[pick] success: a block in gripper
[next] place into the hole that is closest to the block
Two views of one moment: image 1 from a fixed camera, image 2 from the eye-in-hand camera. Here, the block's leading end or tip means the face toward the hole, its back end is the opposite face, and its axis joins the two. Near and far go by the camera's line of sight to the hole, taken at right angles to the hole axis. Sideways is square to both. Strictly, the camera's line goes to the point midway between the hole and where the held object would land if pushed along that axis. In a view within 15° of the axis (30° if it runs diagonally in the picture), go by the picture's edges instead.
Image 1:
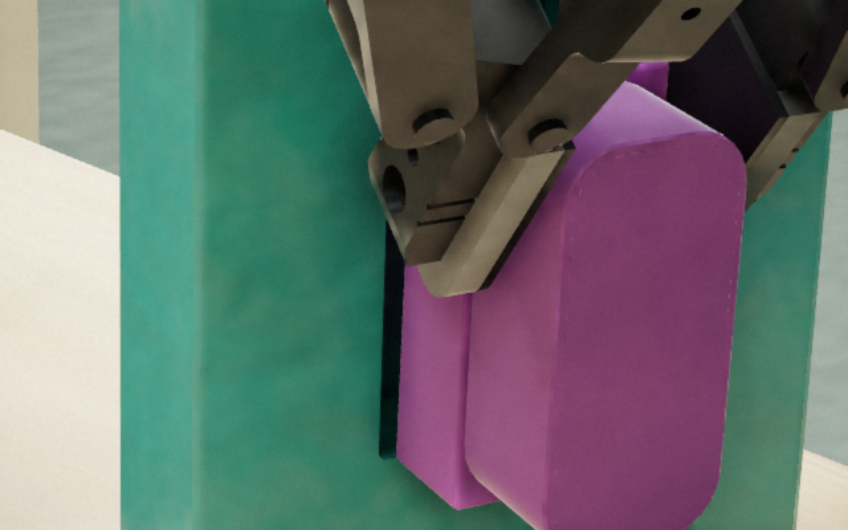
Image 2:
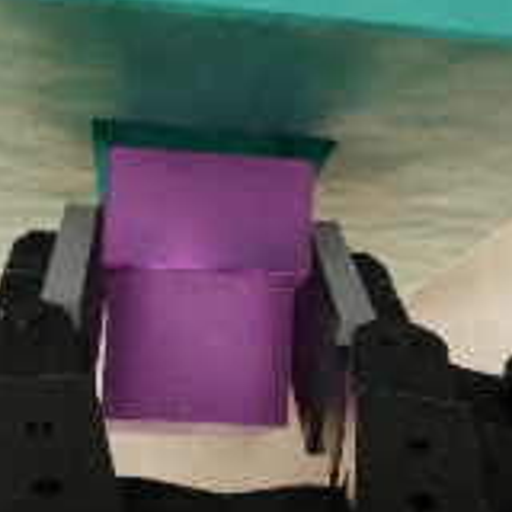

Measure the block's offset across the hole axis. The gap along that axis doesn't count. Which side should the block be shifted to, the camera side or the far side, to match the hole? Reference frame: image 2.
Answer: The camera side, 2.8 mm.
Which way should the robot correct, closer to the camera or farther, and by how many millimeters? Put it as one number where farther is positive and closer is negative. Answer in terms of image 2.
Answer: -2.8 mm
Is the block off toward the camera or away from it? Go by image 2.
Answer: away
